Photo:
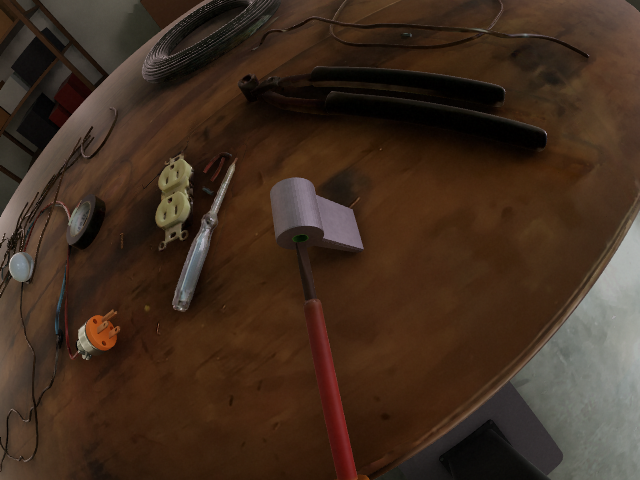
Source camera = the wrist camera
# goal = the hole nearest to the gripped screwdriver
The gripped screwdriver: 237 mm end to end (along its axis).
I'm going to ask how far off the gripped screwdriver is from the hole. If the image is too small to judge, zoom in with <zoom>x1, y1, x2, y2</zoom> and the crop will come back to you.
<zoom>230, 190, 330, 290</zoom>
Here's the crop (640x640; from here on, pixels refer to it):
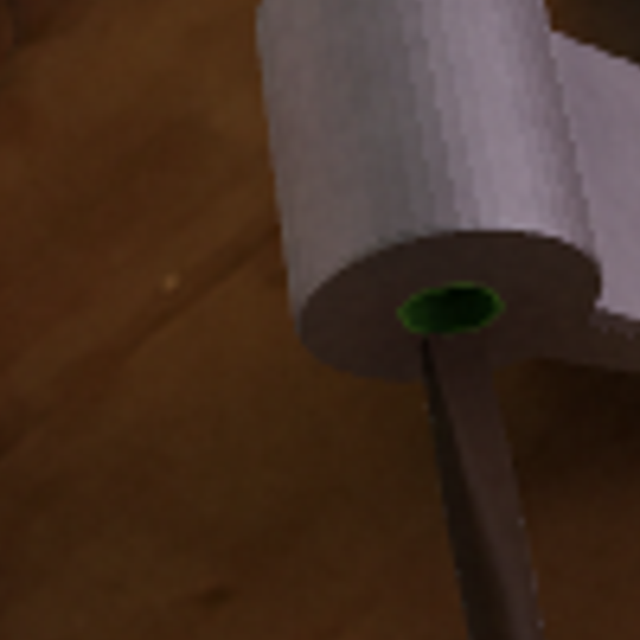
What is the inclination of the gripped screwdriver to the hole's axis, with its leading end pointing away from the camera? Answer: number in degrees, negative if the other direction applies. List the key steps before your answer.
If it were straight, the gripped screwdriver would be seen about 63° from end-on
It's seen about 63° from end-on
Its back end leans 63 - 63 = 0°
So: 0
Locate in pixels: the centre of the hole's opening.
[451, 310]
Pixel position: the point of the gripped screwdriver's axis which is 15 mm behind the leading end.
[483, 513]
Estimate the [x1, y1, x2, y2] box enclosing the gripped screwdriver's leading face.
[417, 330, 485, 350]
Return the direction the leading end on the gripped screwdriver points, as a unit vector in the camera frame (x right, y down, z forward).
[-0.19, -0.87, 0.45]
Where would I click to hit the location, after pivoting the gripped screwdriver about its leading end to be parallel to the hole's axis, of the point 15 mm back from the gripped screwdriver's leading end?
[482, 513]
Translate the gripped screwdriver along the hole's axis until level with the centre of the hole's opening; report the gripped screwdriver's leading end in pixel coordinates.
[449, 327]
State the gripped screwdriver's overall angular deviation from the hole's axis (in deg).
0°
